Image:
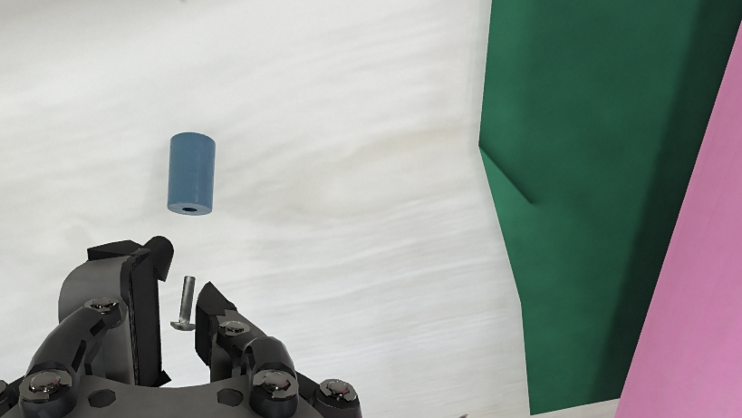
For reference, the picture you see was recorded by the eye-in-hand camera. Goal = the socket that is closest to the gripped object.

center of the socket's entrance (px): [189, 209]
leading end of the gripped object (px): [190, 276]
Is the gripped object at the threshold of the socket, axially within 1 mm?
no
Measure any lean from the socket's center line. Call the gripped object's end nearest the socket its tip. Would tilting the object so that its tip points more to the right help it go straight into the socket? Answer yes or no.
no
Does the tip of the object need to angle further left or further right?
Further left
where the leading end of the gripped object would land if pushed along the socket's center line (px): [193, 208]
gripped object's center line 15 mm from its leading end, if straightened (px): [188, 311]
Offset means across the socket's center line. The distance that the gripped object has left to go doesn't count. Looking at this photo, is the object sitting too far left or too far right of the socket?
It's sitting too far right.
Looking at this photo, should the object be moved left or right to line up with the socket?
It should be moved left.
